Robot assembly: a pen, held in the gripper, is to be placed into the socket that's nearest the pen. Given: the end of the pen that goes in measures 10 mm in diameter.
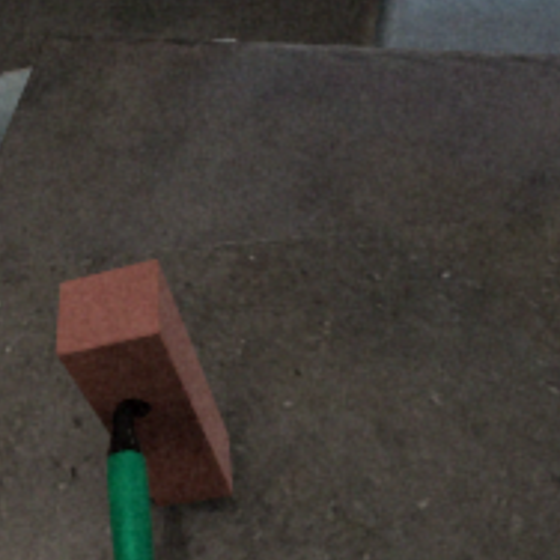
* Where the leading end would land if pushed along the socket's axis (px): (121, 410)
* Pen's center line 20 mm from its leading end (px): (126, 468)
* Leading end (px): (121, 412)
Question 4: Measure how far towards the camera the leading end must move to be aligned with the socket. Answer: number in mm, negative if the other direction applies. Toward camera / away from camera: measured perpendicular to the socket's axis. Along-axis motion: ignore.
1
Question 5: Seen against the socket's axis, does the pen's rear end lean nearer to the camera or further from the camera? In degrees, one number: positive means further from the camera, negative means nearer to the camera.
0
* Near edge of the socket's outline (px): (133, 398)
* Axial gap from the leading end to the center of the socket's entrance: 1 mm
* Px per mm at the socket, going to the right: 3.3
